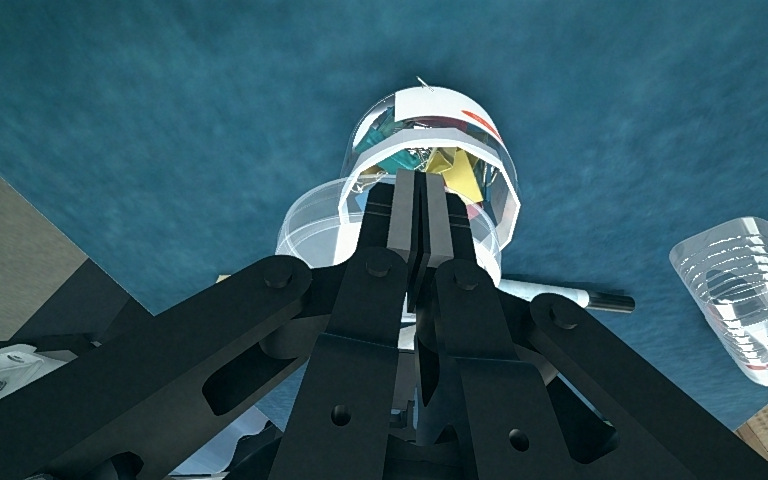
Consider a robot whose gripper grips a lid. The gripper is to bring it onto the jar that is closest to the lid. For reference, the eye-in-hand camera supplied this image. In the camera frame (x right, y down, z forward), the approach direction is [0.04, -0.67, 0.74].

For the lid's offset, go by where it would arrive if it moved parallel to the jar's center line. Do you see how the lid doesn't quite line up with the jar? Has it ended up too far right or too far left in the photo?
It's ended up too far left.
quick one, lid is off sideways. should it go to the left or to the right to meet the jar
to the right
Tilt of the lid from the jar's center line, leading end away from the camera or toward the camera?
Toward
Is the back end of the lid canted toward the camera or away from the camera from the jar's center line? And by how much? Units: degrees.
Away, 14°
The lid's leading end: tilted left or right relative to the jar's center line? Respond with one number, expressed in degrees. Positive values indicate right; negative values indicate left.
3
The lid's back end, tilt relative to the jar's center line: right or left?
Left
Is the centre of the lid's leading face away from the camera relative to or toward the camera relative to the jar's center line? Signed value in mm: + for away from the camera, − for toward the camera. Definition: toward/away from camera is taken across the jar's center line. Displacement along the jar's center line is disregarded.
0.3
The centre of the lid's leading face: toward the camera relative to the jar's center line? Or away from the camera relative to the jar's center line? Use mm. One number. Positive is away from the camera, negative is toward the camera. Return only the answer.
0.3
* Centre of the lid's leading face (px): (388, 248)
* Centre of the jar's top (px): (426, 224)
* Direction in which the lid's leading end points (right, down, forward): [0.08, -0.83, 0.56]
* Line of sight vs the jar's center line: 40°
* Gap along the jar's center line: 16.8 mm
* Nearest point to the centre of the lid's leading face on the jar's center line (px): (428, 246)
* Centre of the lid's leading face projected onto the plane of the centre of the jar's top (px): (389, 226)
